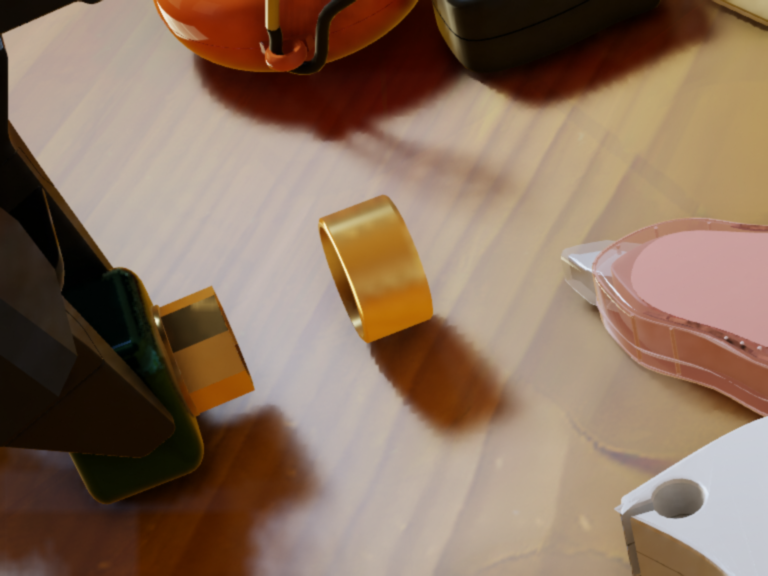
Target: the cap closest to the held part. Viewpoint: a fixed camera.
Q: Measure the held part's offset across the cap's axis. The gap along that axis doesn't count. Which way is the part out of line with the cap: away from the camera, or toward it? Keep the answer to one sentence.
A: It is out of line toward the camera.
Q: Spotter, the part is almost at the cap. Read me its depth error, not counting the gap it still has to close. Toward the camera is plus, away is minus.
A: +4 mm
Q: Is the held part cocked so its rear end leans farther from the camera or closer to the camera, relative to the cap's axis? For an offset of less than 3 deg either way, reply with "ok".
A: Farther
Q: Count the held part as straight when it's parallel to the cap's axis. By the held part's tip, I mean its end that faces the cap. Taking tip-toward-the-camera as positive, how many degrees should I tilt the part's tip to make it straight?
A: -4 degrees
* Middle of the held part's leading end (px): [234, 337]
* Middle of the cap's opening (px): [341, 281]
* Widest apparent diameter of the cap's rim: 117 px
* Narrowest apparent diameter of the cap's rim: 13 px
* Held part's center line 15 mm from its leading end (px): [172, 361]
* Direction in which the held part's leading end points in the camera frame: [0.93, -0.36, 0.05]
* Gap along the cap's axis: 27 mm
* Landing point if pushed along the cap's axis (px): [348, 293]
